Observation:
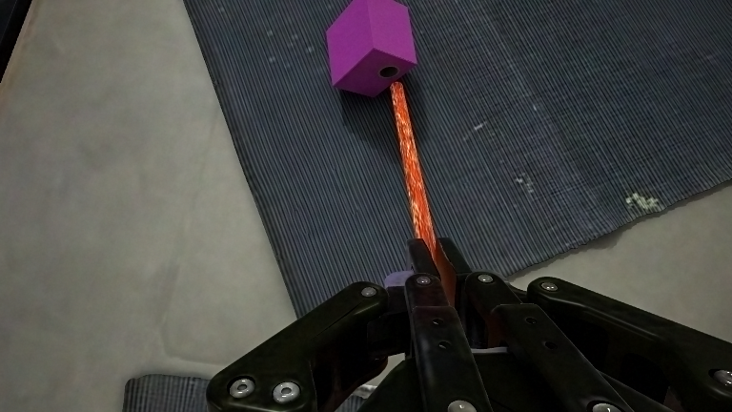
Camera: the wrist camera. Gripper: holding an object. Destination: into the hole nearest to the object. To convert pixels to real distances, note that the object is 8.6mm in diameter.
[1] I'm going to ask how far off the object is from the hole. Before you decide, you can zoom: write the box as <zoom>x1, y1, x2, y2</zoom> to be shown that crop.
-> <zoom>350, 50, 450, 150</zoom>
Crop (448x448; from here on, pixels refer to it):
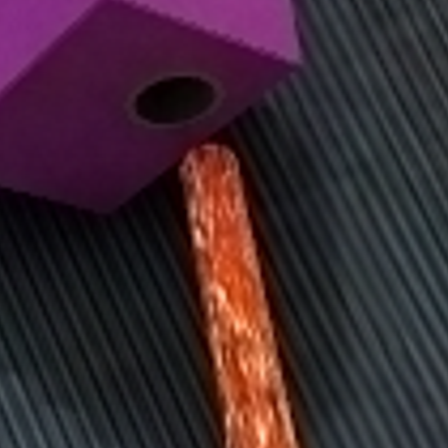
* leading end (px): [208, 167]
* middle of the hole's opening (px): [174, 100]
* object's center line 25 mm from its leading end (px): [226, 262]
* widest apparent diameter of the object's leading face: 57 px
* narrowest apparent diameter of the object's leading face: 49 px
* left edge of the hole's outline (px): [134, 108]
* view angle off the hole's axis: 58.4 degrees
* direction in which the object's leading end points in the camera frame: [-0.05, -0.75, 0.66]
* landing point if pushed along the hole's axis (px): [200, 115]
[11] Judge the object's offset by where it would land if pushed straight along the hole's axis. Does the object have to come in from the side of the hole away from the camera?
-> Yes
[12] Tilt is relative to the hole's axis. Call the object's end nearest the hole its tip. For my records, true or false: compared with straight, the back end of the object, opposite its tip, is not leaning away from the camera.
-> True
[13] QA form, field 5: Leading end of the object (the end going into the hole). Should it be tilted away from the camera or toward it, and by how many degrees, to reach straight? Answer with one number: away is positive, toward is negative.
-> -28.1°
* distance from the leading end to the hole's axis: 6.4 mm
